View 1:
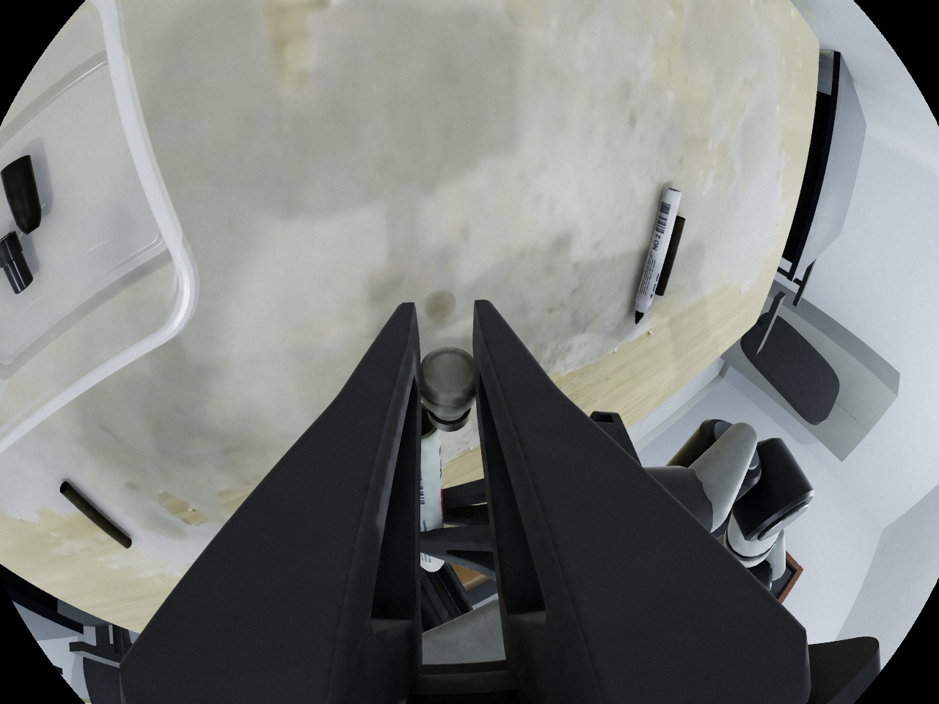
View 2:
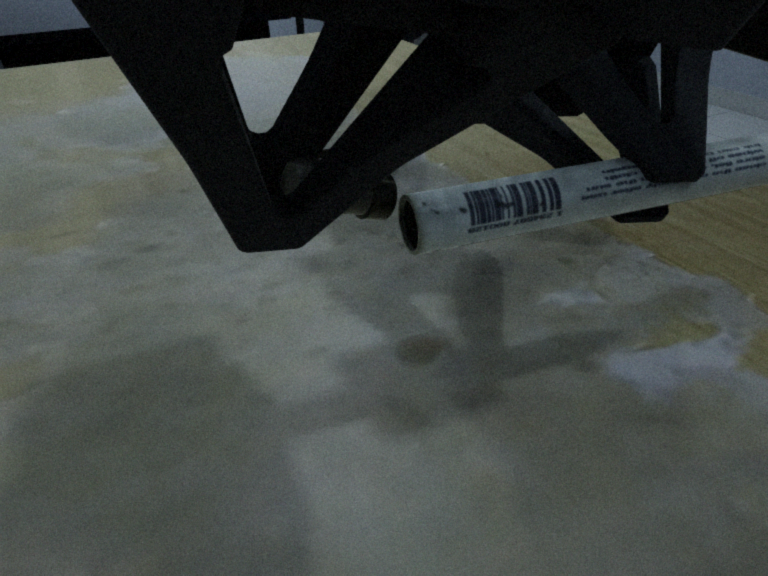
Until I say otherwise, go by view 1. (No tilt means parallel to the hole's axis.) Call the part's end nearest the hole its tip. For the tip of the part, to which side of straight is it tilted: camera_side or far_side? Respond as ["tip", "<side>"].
["tip", "far_side"]
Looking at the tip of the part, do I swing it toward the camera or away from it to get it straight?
Toward
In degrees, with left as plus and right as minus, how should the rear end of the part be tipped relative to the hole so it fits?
-2°
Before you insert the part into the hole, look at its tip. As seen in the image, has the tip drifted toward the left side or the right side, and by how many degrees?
The right side, 2 degrees
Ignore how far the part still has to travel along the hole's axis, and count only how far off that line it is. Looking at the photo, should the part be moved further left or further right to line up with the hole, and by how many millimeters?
Further left, 9.7 mm
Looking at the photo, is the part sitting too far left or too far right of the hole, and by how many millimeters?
Too far right, 9.7 mm
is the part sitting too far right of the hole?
yes
